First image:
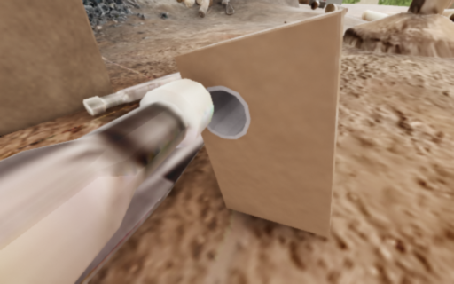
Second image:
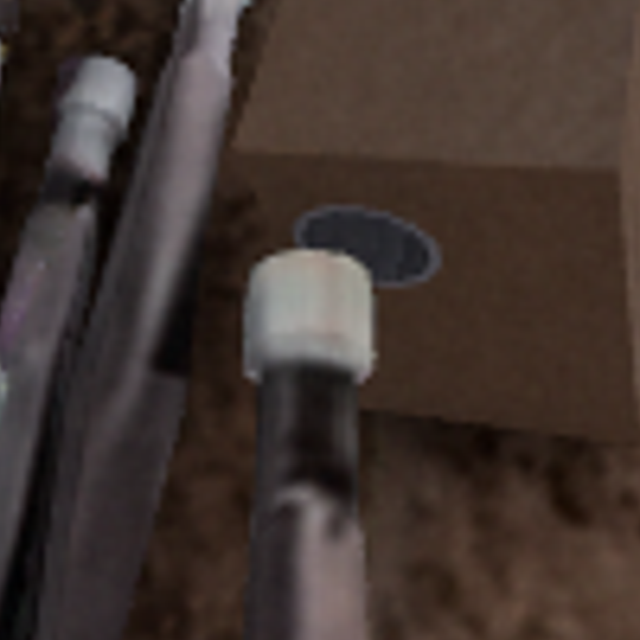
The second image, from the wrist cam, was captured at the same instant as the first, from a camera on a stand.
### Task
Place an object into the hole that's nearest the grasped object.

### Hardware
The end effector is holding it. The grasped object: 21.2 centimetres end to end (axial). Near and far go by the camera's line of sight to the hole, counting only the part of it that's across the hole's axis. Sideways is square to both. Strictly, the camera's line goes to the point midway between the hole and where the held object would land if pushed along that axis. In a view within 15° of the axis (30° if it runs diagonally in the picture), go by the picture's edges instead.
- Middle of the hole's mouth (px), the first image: [222, 114]
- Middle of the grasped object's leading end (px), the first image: [190, 104]
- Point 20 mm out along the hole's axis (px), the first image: [196, 137]
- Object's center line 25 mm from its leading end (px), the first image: [150, 134]
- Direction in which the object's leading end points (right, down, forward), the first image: [0.26, -0.49, 0.83]
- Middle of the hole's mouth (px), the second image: [365, 247]
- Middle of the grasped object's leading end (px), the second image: [309, 276]
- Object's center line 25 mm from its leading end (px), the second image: [307, 416]
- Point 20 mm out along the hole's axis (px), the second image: [340, 351]
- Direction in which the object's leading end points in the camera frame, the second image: [0.04, -0.76, 0.65]
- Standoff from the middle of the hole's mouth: 12.4 mm
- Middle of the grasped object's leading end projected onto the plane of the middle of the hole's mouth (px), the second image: [326, 213]
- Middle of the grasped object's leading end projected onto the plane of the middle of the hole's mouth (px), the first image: [207, 93]

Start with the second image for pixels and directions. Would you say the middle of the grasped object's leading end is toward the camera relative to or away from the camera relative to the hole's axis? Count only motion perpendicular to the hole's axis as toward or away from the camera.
Toward

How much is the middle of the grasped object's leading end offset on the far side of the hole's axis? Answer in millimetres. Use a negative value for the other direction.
-7.9

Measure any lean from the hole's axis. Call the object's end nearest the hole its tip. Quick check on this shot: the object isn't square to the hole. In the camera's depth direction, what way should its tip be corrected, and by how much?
Toward the camera, 7°

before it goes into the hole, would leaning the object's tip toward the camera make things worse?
no
